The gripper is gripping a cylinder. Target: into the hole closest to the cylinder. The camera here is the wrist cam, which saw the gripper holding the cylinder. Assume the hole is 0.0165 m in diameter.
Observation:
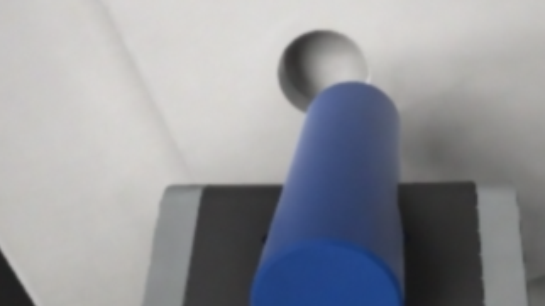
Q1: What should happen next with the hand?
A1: Move the cylinder 6.6 mm to the left and 1.8 mm toward the viewer. Then push it straight in.
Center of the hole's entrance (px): [324, 74]
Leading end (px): [353, 126]
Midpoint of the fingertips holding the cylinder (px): [343, 191]
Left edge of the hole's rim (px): [278, 65]
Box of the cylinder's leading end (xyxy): [305, 80, 400, 169]
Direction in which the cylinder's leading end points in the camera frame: [0.03, -0.31, 0.95]
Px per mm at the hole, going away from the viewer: 5.2
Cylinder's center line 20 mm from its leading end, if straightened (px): [345, 180]
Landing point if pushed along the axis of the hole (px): [357, 91]
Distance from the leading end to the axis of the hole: 6.9 mm
